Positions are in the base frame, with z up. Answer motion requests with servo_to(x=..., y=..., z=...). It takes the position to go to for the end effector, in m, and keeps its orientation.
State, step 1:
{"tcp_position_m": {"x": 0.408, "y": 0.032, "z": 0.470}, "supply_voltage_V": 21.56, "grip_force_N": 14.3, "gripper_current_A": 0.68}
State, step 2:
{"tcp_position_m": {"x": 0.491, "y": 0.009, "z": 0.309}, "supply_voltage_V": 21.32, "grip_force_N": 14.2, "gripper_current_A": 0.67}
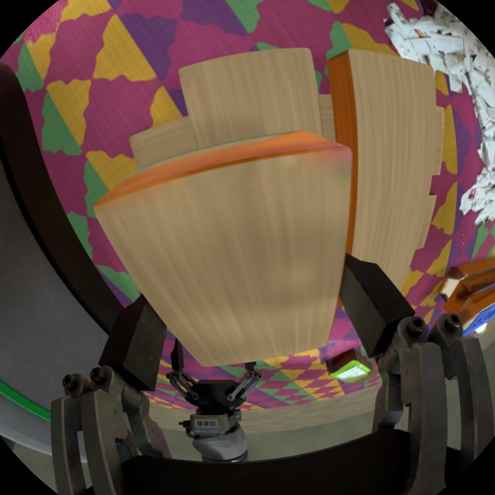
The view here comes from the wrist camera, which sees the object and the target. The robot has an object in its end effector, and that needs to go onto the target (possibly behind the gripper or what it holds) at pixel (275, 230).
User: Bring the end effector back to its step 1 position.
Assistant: servo_to(x=0.408, y=0.032, z=0.470)
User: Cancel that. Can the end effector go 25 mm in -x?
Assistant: servo_to(x=0.466, y=0.009, z=0.309)
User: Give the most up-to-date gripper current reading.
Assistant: 0.67 A
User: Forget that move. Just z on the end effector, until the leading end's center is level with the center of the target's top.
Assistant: servo_to(x=0.491, y=0.009, z=0.271)
